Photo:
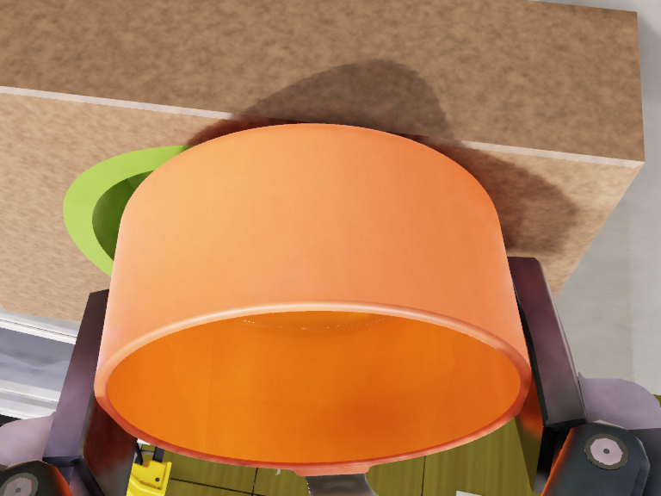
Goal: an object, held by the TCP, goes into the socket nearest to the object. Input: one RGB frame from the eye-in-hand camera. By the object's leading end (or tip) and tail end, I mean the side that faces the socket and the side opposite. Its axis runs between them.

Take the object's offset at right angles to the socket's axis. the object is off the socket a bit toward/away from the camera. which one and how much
toward, 27 mm

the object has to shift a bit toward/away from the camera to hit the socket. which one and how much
away, 27 mm

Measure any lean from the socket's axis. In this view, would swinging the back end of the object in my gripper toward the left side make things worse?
No

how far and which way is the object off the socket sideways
9 mm right

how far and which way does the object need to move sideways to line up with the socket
9 mm left

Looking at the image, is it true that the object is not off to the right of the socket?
No

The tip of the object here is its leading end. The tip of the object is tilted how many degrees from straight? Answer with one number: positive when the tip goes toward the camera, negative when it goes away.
-6°

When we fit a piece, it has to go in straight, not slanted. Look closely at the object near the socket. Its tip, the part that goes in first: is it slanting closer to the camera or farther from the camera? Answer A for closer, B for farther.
B
